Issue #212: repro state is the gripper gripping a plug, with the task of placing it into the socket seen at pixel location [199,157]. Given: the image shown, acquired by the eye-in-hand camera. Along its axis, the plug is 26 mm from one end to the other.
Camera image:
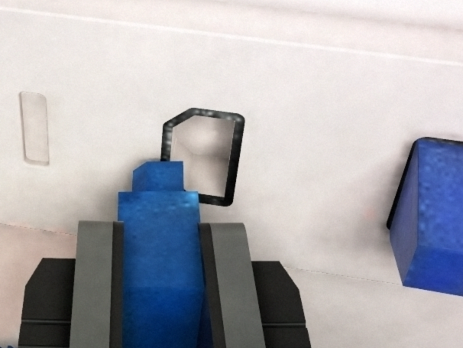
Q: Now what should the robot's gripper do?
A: Swing the plug's tail end 10° left, pivoting on its leading end. Move the plug 6.0 mm right and 8.2 mm to the near side. Then guide it straight in.
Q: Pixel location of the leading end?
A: [155, 196]
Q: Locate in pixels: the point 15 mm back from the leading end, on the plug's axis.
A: [158, 268]
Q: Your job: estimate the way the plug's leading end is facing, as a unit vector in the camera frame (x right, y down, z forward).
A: [0.00, -0.65, 0.76]
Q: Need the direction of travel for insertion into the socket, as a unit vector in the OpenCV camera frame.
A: [0.17, -0.64, 0.75]
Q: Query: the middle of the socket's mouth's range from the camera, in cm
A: 14.3 cm
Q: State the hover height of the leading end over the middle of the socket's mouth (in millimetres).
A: 2.6 mm
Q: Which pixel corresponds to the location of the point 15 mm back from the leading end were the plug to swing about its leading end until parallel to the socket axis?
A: [141, 267]
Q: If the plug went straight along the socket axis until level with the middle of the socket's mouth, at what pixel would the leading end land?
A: [158, 184]
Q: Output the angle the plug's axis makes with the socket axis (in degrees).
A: 10°
